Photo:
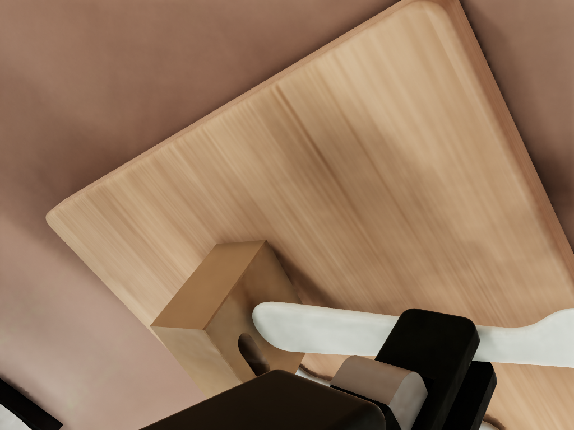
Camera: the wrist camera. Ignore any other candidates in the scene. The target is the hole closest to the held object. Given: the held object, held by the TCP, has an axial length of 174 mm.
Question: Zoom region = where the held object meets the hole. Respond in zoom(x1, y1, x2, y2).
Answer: zoom(180, 190, 420, 430)
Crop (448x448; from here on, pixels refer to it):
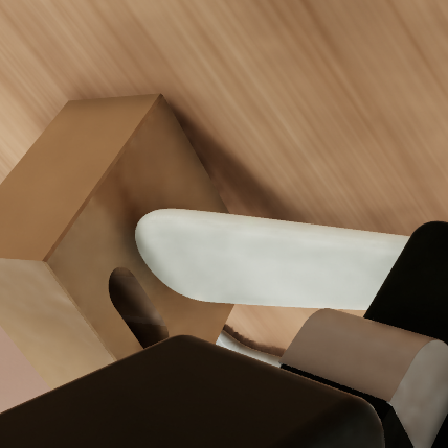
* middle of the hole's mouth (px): [139, 313]
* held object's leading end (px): [145, 252]
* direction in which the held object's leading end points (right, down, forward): [-0.79, 0.08, 0.60]
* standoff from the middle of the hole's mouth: 0.3 mm
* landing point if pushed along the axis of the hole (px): [144, 252]
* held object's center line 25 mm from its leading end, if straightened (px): [246, 258]
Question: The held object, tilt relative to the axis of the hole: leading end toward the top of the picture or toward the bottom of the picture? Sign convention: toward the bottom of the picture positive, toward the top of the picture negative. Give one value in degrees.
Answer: -1
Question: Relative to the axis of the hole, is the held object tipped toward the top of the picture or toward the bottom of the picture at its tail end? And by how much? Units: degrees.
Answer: down, 1 deg
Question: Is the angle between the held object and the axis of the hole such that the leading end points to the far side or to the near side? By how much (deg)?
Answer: far side, 1 deg
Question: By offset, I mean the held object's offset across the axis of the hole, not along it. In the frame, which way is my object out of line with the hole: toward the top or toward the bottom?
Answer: top
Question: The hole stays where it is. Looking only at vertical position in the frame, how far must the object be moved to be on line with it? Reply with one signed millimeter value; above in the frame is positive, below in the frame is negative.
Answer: -12.2 mm
